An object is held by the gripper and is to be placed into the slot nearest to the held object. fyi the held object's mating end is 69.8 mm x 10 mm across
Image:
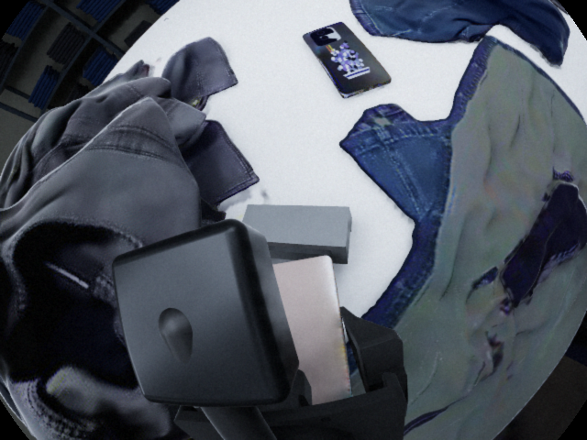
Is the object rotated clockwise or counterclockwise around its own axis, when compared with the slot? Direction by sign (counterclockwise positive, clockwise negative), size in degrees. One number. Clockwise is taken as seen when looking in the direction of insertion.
0

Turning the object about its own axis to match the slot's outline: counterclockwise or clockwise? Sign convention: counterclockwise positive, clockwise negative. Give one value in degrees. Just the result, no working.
0

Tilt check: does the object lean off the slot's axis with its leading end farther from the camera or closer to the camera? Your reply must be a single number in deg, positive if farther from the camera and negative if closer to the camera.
6

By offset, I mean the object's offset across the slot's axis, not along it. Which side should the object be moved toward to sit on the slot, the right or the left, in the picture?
left

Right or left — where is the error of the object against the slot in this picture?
Right

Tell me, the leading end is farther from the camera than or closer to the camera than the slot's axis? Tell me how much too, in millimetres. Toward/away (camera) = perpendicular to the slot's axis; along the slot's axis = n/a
Hard to tell from this view: somewhere between 9.0 mm closer and 2.0 mm farther. A closer look or another angle would help.

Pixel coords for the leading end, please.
(292, 262)

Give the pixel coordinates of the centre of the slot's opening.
(292, 249)

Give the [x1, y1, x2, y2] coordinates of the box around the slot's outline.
[253, 244, 332, 255]

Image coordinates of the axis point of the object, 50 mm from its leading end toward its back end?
(297, 319)

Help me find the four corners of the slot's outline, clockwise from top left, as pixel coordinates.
(253, 244), (331, 250), (332, 255), (258, 249)

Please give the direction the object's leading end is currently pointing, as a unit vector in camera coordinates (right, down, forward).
[-0.09, -0.83, 0.55]

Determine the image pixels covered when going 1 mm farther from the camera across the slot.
0.4

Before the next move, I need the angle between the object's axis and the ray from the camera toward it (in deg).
67°

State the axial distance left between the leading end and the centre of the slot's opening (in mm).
12.5 mm

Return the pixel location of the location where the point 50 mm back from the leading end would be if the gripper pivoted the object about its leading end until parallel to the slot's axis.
(280, 319)

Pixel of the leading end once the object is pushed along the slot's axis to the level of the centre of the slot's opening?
(294, 249)
